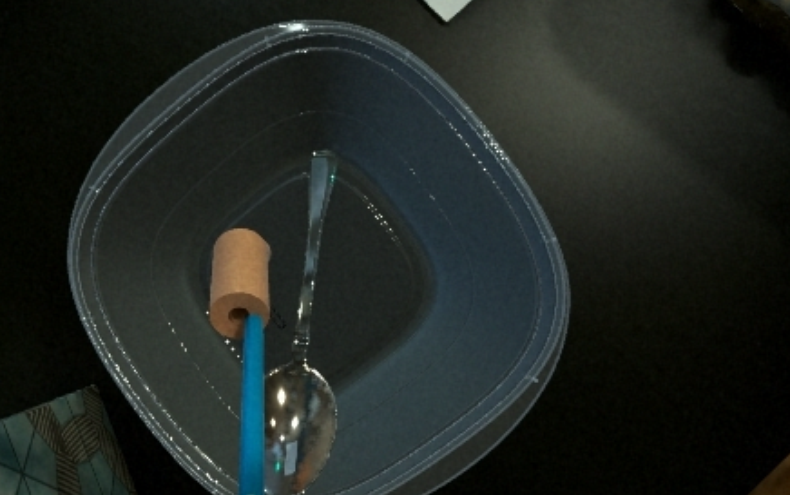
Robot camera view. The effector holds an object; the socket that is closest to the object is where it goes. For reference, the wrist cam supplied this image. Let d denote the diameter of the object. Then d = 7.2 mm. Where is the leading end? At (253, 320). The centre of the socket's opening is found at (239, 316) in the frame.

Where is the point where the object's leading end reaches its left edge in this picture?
(244, 320)

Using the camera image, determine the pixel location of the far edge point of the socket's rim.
(239, 324)

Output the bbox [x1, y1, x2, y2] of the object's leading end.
[244, 313, 263, 328]

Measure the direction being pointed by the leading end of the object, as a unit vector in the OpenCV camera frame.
[0.04, -0.57, 0.82]

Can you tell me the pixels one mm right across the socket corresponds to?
2.6

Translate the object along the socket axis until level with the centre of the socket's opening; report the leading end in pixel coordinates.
(253, 317)

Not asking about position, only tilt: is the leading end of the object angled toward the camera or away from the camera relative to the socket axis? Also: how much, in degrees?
4 degrees away

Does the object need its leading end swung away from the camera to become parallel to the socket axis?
No

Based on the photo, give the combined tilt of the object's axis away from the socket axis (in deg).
4
